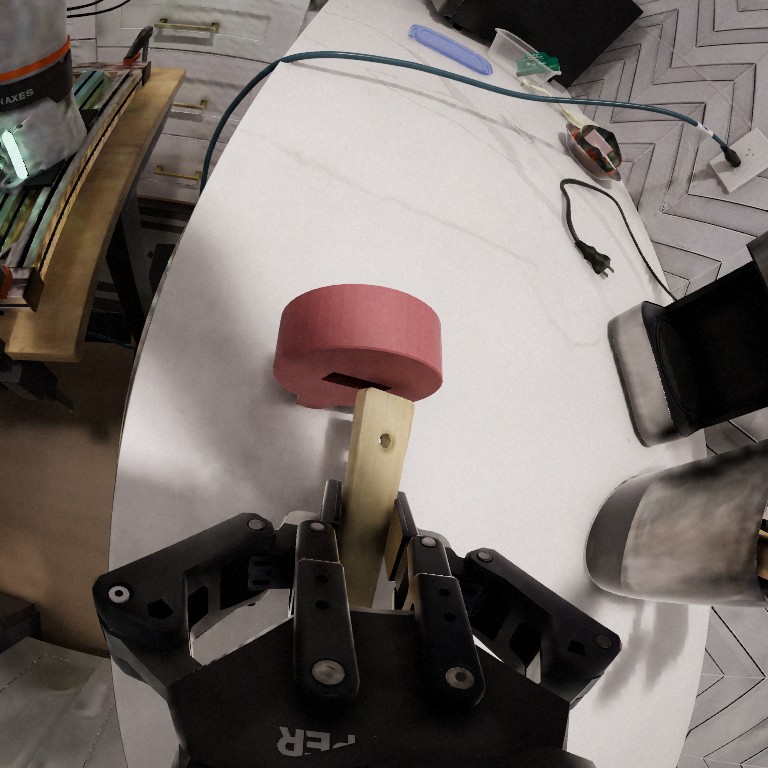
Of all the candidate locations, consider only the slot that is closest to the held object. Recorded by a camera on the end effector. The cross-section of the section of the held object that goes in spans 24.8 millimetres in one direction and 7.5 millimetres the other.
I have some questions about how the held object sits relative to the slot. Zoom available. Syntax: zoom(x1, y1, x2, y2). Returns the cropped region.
zoom(220, 350, 490, 620)
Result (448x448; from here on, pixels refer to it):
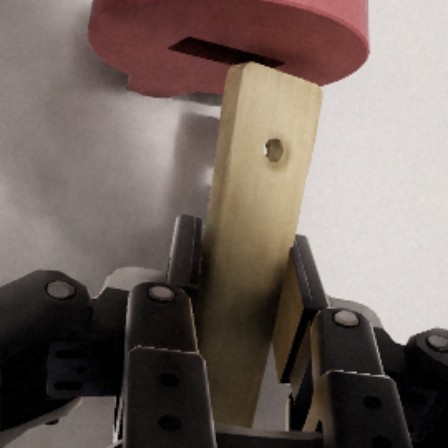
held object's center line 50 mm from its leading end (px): (245, 276)

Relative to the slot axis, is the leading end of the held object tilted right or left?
right

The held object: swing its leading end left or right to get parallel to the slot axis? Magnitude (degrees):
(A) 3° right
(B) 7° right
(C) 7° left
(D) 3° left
C
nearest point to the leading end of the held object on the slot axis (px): (227, 69)
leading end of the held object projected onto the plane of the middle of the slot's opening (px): (278, 60)

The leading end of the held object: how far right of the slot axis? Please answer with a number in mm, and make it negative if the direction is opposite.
12
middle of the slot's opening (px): (227, 55)
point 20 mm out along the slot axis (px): (223, 135)
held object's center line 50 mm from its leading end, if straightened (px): (271, 279)

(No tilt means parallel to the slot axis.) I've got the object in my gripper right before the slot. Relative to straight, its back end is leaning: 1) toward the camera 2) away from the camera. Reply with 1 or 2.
2

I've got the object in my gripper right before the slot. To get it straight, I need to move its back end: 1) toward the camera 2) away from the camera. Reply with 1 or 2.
1

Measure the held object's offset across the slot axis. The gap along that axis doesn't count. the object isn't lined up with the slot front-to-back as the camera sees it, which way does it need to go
forward, toward the camera
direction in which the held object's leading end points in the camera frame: [0.15, -0.95, 0.27]
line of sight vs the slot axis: 70°
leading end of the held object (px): (277, 73)
